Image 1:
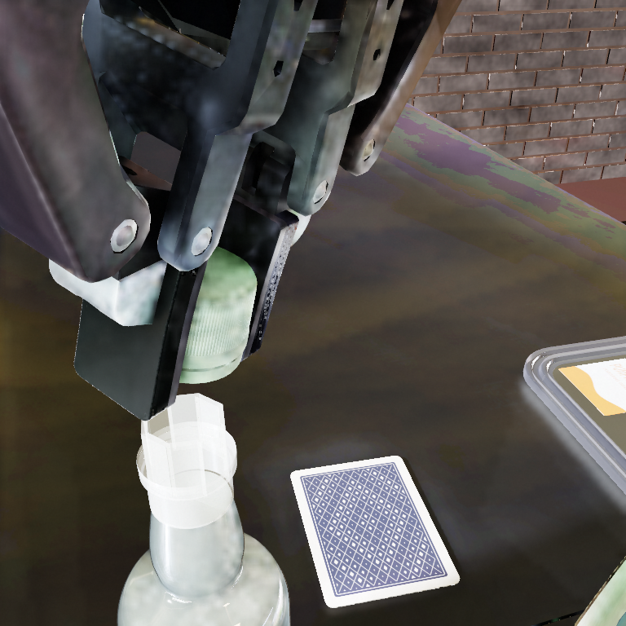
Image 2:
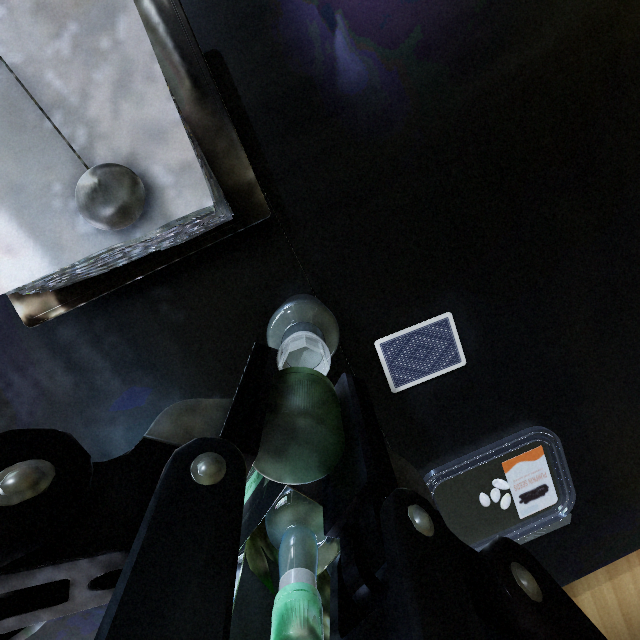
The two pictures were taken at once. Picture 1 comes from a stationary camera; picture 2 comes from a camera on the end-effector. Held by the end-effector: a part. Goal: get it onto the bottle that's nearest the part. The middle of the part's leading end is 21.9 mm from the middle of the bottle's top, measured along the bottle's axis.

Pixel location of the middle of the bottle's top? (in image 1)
(183, 418)

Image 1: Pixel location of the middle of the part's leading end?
(185, 347)

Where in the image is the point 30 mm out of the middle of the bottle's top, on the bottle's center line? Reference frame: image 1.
(170, 308)

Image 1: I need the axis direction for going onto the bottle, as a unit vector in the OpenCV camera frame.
[0.00, 0.87, 0.50]

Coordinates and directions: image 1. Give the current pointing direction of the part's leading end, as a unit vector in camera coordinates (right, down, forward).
[-0.22, 0.82, 0.53]

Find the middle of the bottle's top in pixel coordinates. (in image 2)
(304, 367)

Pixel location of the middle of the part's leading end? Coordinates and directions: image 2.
(297, 399)

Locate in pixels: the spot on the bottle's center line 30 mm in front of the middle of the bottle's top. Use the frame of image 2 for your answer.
(304, 401)

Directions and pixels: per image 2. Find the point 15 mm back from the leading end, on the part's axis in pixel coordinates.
(296, 435)

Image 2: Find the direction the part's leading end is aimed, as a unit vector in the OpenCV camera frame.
[-0.05, -0.36, 0.93]

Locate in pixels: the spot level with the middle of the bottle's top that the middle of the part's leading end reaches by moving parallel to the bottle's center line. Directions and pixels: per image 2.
(298, 375)

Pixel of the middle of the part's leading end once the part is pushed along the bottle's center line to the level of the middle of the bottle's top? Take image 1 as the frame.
(193, 425)

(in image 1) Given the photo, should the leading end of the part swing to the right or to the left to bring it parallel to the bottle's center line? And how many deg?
11.7 degrees right

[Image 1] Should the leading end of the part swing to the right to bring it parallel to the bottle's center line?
yes

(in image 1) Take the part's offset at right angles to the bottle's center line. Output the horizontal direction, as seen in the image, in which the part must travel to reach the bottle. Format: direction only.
left

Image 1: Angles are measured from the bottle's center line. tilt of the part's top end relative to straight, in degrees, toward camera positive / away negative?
+5.4°

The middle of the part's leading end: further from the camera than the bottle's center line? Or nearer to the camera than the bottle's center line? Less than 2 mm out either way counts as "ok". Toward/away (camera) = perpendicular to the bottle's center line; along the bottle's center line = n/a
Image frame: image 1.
nearer

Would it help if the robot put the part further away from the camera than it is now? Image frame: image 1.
Yes
